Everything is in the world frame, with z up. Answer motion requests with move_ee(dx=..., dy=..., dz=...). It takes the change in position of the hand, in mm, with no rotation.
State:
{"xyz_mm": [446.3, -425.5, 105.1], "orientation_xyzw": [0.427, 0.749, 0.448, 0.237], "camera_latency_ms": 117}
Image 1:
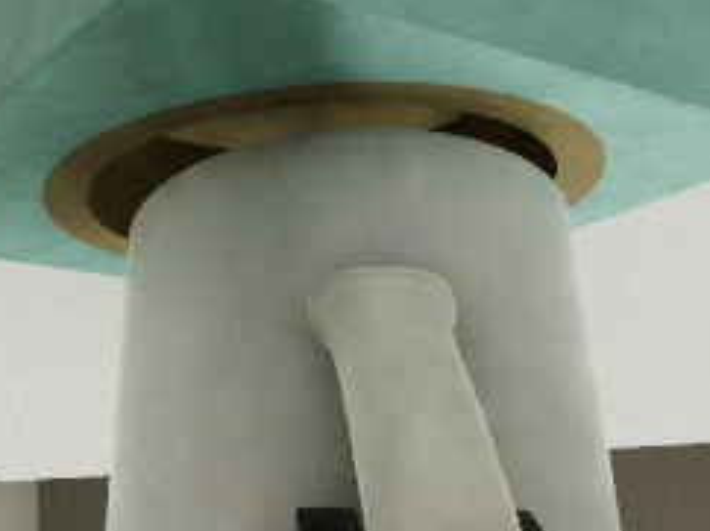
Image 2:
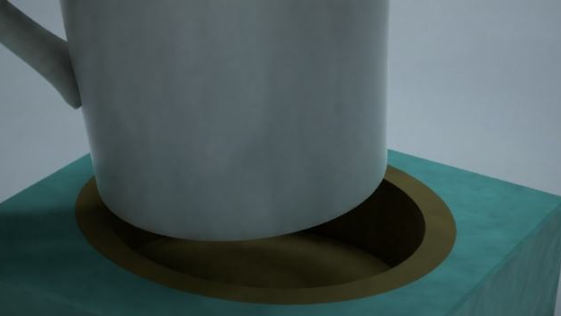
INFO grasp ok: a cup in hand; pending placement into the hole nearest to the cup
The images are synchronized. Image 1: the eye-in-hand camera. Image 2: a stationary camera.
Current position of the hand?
[446.3, -425.5, 105.1]
